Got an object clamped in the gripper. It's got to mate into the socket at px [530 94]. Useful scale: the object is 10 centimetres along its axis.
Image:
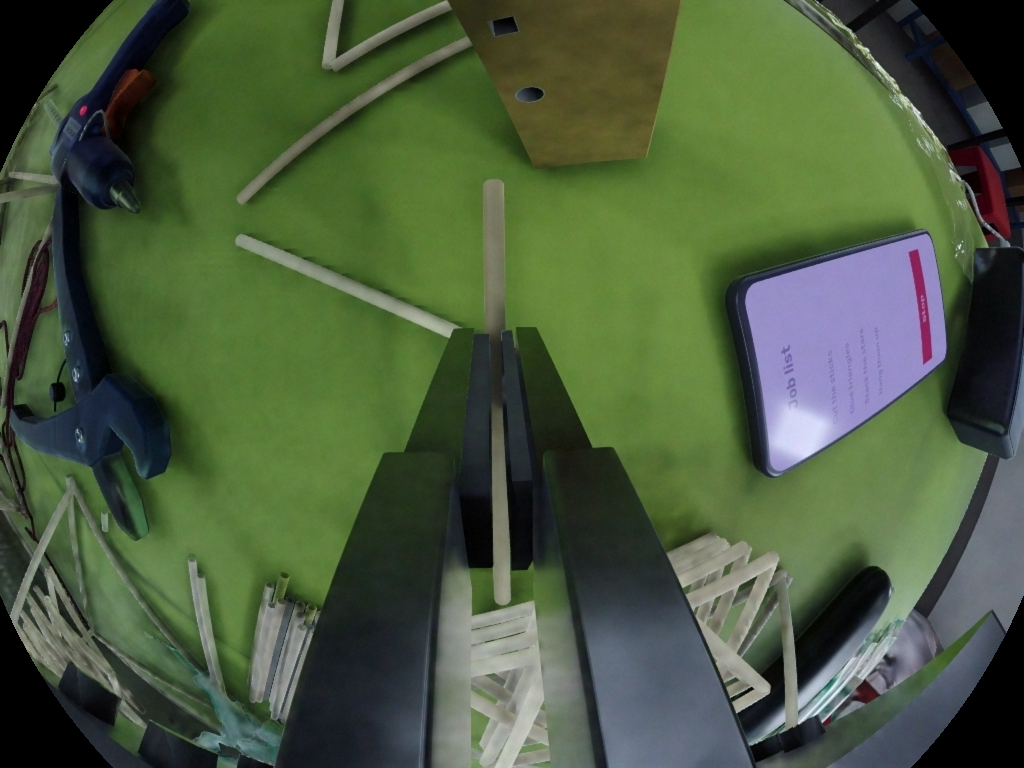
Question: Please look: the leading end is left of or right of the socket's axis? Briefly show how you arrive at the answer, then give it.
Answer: Leading end at (493, 181), socket at (530, 94)
Gap along the axis ≈ 18.4 mm
Pushed straight in, it lands at (486, 109)
Its miss has a component of 45.2 px left
Scale that way ≈ 4.75 px/mm
Offset = 45.2 / 4.75 = 9.5 mm
Answer: Left

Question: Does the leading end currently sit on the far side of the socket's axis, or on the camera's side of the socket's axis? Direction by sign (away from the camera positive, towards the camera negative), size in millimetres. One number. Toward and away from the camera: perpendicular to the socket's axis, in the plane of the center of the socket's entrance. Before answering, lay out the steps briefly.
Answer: Leading end at (493, 181), socket at (530, 94)
Gap along the axis ≈ 18.4 mm
Pushed straight in, it lands at (486, 109)
Its miss has a component of 9.9 px away from the camera
Scale that way ≈ 2.46 px/mm
Offset = 9.9 / 2.46 = 4.0 mm
Answer: 4.0

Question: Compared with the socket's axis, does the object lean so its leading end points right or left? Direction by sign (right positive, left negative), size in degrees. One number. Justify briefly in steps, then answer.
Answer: Leading end at (493, 181)
50 mm back along its center line: (497, 422)
If it were straight, that would be at (517, 425)
The difference has a component of 21.3 px left
At about 4.86 px/mm, that's 21.3 / 4.86 = 4.4 mm
Its tail end leans asin(4.4 / 50) = 5° that way, so its leading end points right
Answer: 5

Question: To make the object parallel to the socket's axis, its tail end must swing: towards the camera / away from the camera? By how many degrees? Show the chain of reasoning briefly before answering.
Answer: If it were straight, the object would be seen about 67° from end-on
It's seen about 71° from end-on
Its tail end leans 71 - 67 = 4° away from the camera, so its leading end points towards the camera
Answer: Towards, 4 degrees

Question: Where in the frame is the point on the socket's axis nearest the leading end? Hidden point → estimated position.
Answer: (540, 169)
